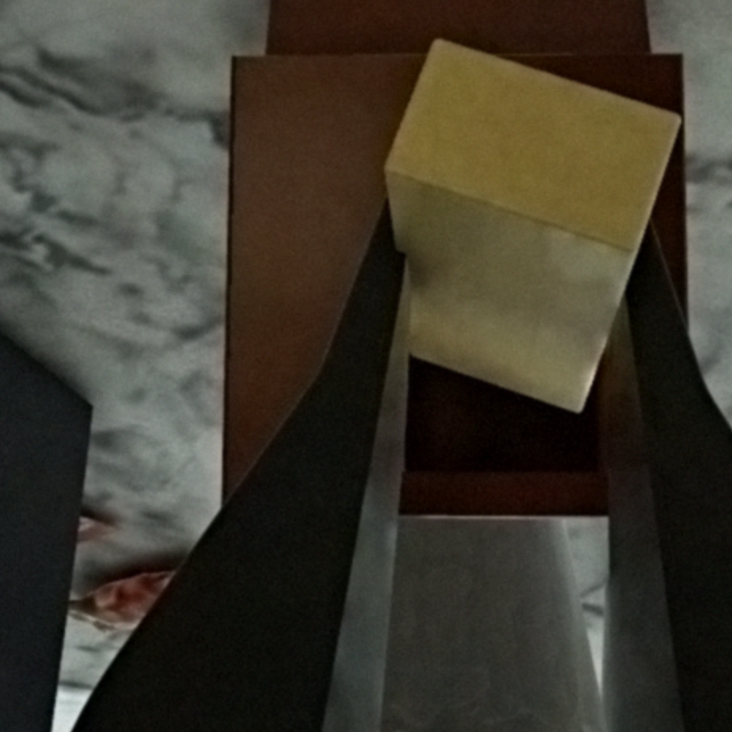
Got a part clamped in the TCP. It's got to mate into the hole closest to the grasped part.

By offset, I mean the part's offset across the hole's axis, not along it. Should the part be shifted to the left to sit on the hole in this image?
Yes
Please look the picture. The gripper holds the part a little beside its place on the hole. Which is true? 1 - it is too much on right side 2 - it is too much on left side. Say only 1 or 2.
1
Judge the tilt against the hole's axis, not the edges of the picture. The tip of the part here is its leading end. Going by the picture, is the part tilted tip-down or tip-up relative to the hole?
tip-down
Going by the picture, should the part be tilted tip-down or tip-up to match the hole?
tip-up
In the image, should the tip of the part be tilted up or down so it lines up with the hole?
up
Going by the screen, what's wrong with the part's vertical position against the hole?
It's high
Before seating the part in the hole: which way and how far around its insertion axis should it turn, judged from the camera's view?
counterclockwise 19°
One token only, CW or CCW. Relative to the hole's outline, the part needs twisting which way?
CCW
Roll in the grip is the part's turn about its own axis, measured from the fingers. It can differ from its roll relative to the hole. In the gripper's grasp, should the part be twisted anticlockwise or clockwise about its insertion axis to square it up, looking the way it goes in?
Anticlockwise
